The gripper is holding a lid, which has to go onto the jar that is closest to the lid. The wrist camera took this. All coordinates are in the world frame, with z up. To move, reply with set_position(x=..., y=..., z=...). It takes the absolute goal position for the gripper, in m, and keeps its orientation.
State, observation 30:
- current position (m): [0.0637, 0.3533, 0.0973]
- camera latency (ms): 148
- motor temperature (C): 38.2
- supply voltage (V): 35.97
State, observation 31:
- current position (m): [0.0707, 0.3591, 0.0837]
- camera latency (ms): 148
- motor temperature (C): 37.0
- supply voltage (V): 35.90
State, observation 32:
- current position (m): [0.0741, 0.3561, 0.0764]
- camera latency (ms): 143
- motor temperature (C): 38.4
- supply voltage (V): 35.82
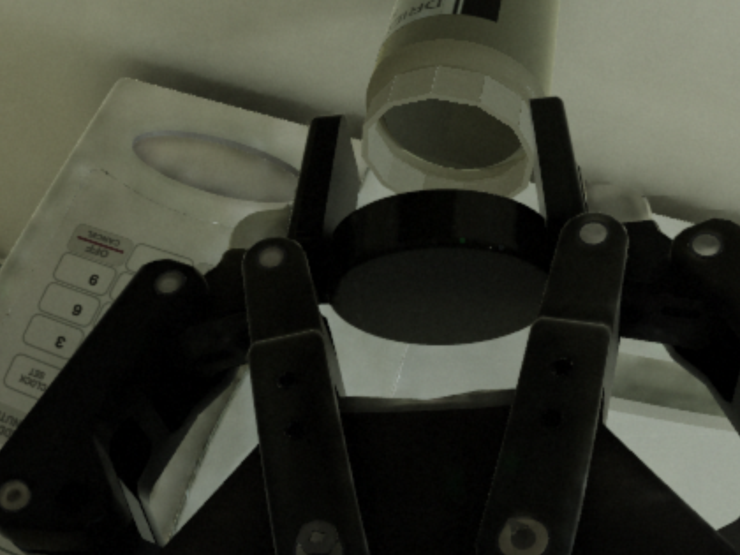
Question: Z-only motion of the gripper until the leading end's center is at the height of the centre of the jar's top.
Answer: set_position(x=0.0741, y=0.3561, z=0.0522)
